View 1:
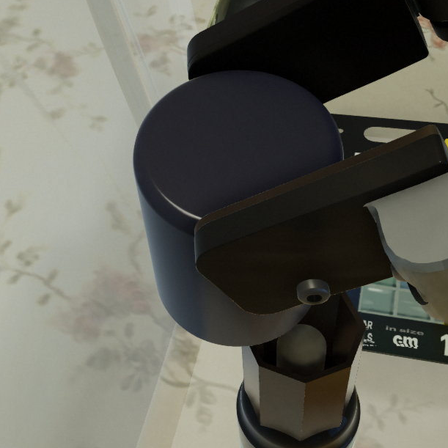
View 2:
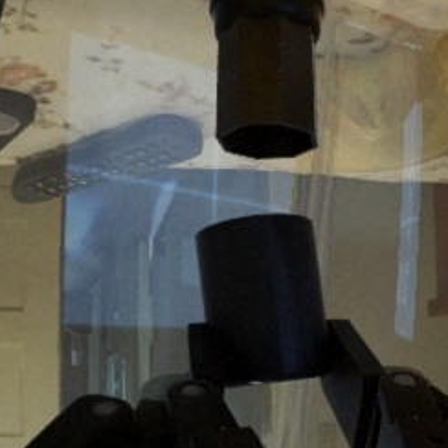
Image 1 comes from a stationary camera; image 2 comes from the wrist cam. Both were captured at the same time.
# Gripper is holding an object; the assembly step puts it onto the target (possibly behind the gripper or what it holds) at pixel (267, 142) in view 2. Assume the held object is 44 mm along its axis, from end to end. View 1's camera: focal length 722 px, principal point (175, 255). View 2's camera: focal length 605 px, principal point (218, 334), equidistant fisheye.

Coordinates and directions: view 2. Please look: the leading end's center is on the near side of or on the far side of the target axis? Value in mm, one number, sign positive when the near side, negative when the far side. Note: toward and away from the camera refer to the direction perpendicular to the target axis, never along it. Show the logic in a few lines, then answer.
View 2: leading end at (253, 230), target at (267, 142)
View 1: leading end at (236, 270), target at (303, 326)
Let g be the gap along the axis, d the offset away from view 2's camera, and s the offset to the right in view 2
s ≈ -3.9 mm
In view 2 it looks 25.7 mm out along the axis: 0.93 g + 0.37 d = 25.7
In view 1 it looks -14.6 mm across the axis (right is positive): -0.95 d + 0.31 s = -14.6
Solving: g = 22.0 mm, d = 14.1 mm
Final answer: -14.1
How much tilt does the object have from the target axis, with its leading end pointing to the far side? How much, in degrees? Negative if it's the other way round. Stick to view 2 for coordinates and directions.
1
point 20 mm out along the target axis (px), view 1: (306, 278)
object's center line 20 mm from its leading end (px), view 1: (236, 221)
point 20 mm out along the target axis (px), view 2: (267, 211)
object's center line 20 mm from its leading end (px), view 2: (262, 298)
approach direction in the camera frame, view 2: [0.02, -1.00, 0.06]
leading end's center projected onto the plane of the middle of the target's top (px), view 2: (254, 159)
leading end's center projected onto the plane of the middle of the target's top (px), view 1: (240, 324)
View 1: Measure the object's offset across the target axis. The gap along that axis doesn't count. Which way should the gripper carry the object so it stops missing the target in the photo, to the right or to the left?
It should carry it to the right.
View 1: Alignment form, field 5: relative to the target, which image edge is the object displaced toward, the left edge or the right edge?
Left edge
